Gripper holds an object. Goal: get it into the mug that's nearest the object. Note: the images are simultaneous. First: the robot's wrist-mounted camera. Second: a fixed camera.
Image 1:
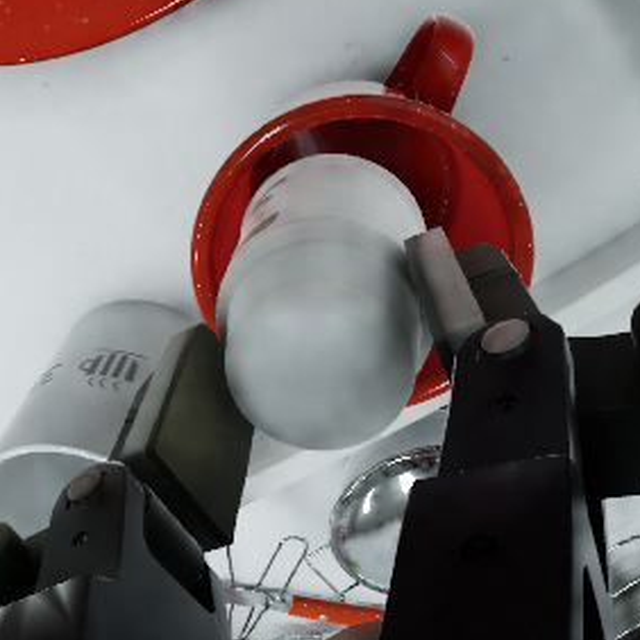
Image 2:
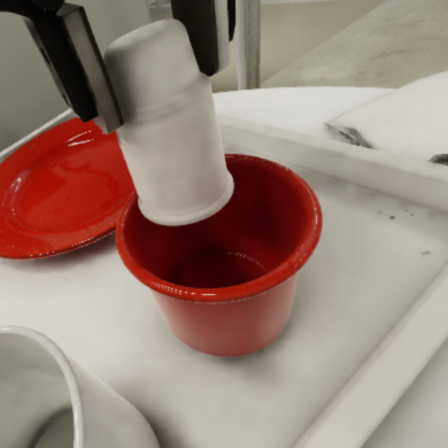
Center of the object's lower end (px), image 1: [333, 243]
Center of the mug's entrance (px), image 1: [364, 273]
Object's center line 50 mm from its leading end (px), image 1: [324, 326]
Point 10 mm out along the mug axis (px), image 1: [366, 289]
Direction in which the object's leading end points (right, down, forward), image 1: [0.04, -0.37, 0.93]
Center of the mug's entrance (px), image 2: [206, 211]
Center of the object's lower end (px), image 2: [184, 193]
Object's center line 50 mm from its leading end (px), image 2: [155, 91]
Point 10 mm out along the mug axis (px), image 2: [204, 195]
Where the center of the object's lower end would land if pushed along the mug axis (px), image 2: [186, 202]
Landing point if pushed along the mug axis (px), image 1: [333, 236]

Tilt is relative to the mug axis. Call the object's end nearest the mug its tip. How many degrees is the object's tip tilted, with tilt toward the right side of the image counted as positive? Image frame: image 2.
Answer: 2°

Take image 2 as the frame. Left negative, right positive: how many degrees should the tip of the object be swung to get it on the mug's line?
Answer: -2°

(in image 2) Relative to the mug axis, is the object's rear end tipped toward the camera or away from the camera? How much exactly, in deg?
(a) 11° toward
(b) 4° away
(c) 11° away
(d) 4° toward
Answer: b

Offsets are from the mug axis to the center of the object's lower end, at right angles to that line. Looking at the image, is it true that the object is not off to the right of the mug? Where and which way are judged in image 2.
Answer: Yes

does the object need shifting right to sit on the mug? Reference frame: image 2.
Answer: yes

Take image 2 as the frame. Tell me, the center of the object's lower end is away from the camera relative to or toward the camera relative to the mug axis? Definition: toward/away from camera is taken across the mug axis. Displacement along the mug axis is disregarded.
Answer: Away

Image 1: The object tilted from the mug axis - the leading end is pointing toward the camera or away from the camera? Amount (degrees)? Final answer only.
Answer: Away, 4°

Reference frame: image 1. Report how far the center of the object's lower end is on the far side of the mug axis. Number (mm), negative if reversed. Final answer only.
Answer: -10.7

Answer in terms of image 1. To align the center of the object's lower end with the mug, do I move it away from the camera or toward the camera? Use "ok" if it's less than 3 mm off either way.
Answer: Away
